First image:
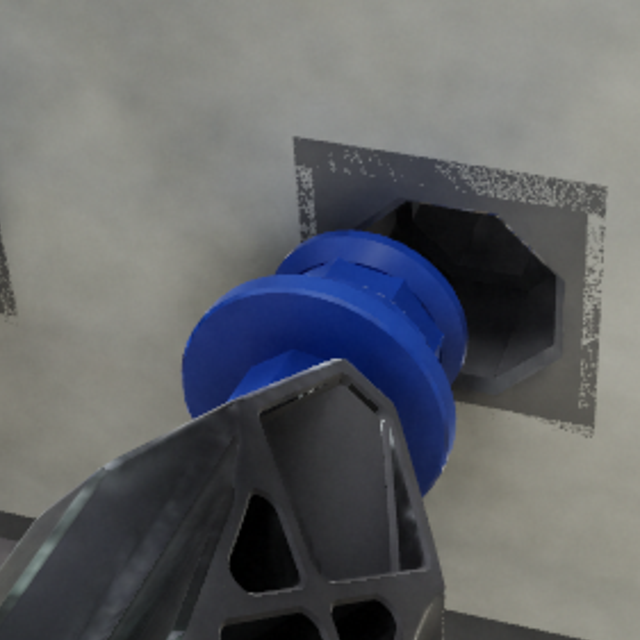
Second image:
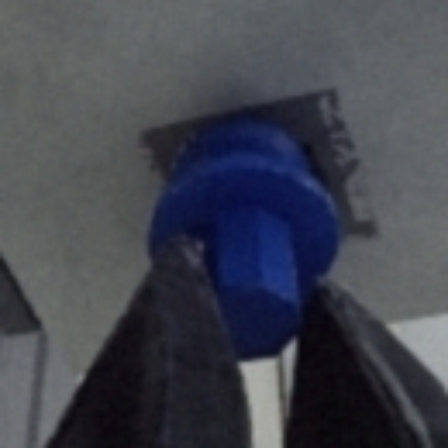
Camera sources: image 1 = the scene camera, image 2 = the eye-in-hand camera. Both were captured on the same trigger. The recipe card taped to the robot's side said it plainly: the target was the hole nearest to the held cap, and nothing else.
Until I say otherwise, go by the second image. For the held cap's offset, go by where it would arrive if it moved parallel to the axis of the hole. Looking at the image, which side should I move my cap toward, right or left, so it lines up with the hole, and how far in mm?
Right, 2.4 mm
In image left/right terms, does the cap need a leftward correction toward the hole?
No
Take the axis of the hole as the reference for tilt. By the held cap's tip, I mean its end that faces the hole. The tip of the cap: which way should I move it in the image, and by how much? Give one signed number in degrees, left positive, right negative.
-5°
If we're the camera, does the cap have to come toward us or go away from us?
away from us
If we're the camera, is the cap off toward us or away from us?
toward us
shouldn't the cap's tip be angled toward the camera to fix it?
yes
